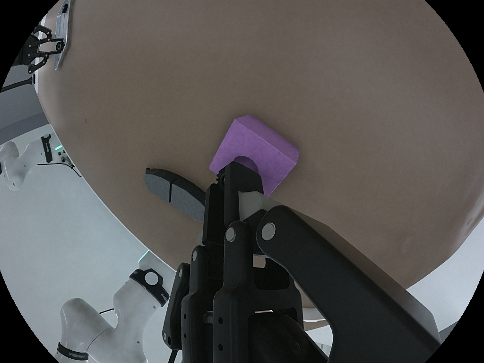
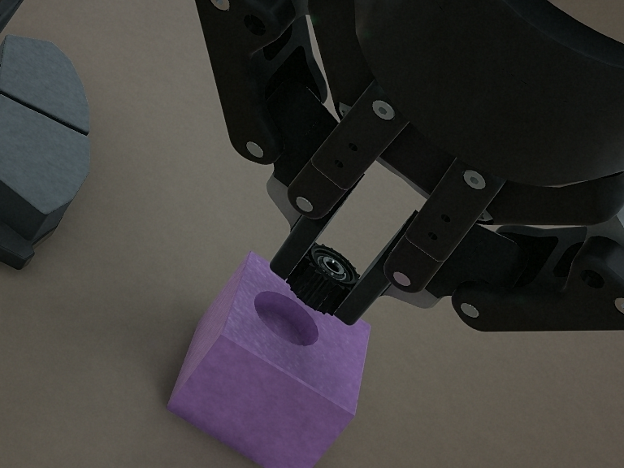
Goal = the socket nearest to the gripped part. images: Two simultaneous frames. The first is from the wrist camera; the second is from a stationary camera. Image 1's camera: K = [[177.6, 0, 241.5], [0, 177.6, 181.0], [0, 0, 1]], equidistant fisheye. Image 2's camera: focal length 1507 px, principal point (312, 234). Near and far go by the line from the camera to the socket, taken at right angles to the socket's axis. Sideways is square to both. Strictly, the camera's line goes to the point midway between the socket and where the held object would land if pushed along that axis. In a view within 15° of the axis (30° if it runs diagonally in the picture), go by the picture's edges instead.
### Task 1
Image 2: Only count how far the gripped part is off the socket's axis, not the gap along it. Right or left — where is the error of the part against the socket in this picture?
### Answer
Right

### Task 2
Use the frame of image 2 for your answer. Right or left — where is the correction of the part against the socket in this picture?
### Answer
Left
